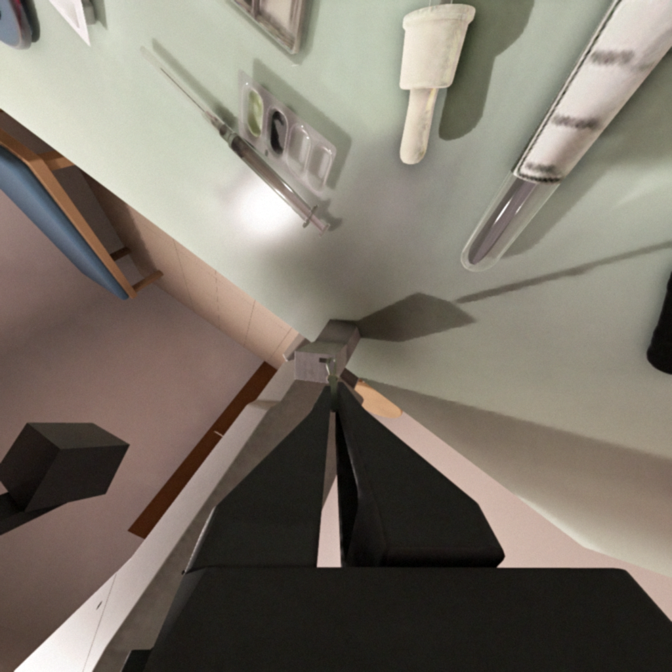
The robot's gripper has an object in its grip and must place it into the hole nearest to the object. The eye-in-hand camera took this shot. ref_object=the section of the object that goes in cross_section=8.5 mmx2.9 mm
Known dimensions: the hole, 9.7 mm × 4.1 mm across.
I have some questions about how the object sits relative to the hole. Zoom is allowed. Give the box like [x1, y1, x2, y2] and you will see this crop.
[280, 320, 380, 420]
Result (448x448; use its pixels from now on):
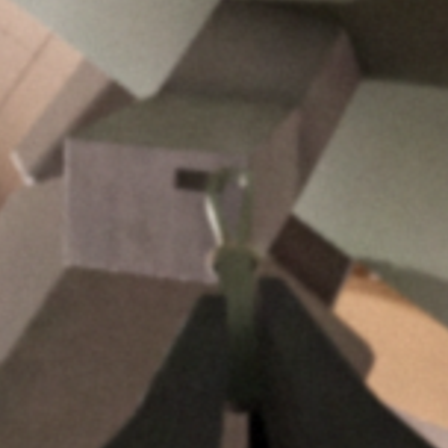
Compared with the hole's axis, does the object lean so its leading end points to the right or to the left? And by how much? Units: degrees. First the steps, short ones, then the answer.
Leading end at (229, 174)
50 mm back along its center line: (235, 281)
If it were straight, that would be at (138, 264)
The difference has a component of 93.5 px to the right
At about 7.29 px/mm, that's 93.5 / 7.29 = 12.8 mm
Its tail end leans asin(12.8 / 50) = 15° that way, so its leading end points to the left
Final answer: Left, 15°
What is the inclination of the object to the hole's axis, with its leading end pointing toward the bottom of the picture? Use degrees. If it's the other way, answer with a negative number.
-2
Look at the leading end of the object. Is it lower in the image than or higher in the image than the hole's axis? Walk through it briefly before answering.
Leading end at (229, 174), hole at (199, 181)
Gap along the axis ≈ 1.9 mm
Pushed straight in, it lands at (232, 171)
Its miss has a component of 11.4 px toward the top of the picture
Scale that way ≈ 5.21 px/mm
Offset = 11.4 / 5.21 = 2.2 mm
Final answer: Higher
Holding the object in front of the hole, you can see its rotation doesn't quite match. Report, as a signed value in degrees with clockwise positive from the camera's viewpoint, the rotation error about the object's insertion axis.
-6 degrees
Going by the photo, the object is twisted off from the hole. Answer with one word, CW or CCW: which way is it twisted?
CCW
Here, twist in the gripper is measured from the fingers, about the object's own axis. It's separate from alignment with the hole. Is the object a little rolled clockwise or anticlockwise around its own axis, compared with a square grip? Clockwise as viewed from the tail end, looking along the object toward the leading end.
Anticlockwise
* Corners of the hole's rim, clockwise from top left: (175, 168), (225, 173), (224, 194), (174, 189)
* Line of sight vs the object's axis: 16°
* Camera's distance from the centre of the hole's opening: 17.7 cm
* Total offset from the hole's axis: 6.7 mm
